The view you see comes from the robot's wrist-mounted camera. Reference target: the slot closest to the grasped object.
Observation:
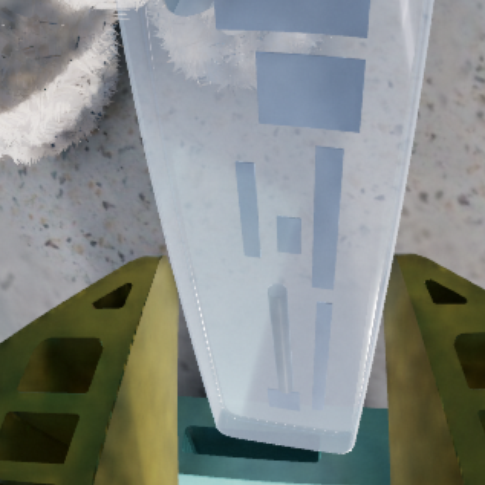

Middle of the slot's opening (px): (251, 444)
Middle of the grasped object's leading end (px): (286, 436)
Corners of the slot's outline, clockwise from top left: (185, 424), (322, 434), (320, 463), (180, 452)
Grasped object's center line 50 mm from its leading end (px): (280, 326)
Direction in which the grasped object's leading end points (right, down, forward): [0.00, 0.64, 0.77]
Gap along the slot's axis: 2.7 mm
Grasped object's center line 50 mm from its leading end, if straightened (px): (282, 323)
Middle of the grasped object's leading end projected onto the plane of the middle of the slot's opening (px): (286, 440)

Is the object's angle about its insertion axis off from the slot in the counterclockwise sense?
No.

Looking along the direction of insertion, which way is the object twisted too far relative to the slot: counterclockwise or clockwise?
clockwise

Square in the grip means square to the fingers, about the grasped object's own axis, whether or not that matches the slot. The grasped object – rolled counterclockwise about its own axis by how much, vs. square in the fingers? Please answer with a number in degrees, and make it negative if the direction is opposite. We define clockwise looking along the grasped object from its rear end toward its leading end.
-11
